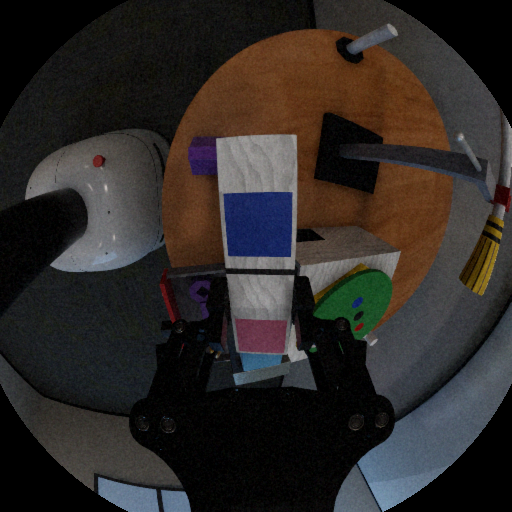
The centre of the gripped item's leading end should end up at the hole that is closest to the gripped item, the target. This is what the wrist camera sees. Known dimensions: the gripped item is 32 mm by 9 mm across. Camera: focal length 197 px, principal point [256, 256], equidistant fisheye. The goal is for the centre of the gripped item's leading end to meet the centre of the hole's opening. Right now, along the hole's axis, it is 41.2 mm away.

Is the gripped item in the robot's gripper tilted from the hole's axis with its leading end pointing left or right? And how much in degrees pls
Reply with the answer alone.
Right, 1°
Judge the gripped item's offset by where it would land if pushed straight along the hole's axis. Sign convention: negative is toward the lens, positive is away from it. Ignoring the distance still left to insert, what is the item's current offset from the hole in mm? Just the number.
-20
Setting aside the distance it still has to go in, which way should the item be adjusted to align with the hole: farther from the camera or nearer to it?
Farther
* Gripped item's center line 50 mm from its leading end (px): [260, 283]
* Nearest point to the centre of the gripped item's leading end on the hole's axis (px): [257, 326]
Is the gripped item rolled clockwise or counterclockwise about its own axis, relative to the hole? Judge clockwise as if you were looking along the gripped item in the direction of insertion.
Clockwise
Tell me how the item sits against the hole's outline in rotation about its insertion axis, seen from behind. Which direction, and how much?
Clockwise, 19 degrees
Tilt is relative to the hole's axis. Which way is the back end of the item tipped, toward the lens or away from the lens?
Away from the lens
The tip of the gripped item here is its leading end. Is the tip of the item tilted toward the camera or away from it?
toward
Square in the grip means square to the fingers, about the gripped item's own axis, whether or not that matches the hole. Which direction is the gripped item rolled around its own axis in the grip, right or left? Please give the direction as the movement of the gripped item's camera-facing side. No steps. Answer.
Left
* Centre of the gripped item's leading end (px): [262, 349]
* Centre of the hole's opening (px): [258, 357]
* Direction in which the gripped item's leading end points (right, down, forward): [0.03, 0.92, 0.39]
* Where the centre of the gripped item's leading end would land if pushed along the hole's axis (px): [262, 377]
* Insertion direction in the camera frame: [0.02, 0.89, 0.46]
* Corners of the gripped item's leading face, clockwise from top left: [238, 342], [286, 344], [287, 355], [236, 352]
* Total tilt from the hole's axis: 4°
